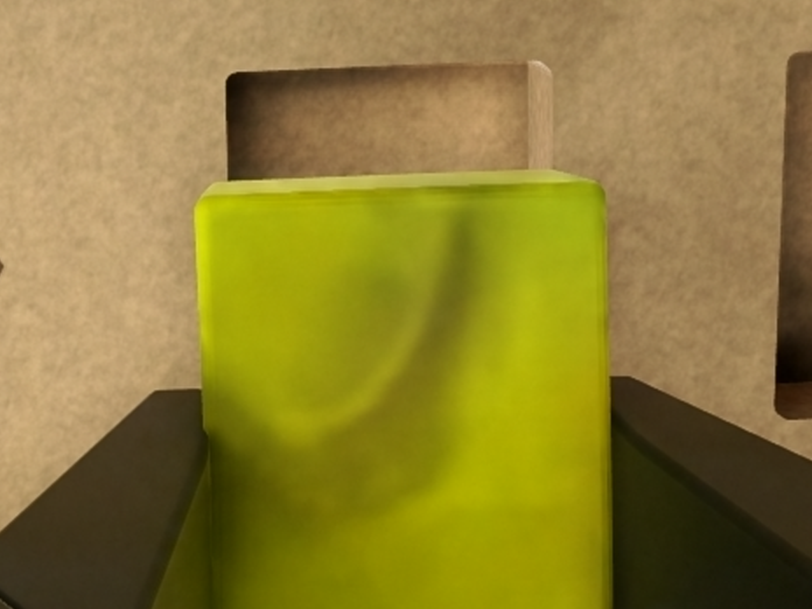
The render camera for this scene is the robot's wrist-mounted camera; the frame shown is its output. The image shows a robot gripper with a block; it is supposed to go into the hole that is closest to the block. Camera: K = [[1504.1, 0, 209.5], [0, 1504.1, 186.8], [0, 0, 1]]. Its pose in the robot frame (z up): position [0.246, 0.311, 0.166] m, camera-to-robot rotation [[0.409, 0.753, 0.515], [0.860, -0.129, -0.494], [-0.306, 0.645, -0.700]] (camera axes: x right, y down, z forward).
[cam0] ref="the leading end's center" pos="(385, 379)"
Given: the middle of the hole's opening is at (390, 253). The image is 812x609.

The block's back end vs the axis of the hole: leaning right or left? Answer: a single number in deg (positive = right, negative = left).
1
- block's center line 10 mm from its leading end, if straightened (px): (400, 421)

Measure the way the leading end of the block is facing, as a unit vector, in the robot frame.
[0.44, -0.48, -0.76]

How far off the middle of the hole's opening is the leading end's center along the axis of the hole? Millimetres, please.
Unclear from nearly end-on: probably 17 to 31 mm. A side view would help.

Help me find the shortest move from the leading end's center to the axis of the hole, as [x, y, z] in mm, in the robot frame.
[-3.8, 3.3, -3.7]
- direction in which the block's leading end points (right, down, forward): [0.00, -0.10, 1.00]
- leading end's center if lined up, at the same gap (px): (417, 307)
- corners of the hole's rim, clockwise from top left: (222, 71), (552, 59), (551, 427), (235, 437)

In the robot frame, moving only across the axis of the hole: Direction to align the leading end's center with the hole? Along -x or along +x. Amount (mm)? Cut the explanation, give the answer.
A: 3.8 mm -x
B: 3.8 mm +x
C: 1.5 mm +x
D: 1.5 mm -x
A
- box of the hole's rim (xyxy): [222, 59, 552, 437]
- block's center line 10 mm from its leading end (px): (401, 410)

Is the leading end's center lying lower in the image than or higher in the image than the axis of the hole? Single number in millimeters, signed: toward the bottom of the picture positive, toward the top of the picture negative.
5.7

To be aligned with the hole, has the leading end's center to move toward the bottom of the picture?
no
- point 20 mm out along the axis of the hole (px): (418, 309)

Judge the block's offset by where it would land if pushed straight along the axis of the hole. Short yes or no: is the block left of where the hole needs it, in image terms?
Yes

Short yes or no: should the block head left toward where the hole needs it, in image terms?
No

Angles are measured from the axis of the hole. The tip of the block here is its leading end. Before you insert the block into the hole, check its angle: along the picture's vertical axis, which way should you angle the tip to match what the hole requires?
Up

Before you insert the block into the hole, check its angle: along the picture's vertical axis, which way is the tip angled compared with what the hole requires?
Down

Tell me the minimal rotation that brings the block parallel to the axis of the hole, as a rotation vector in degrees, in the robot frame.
[2, 4, -1]
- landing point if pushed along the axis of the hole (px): (362, 315)
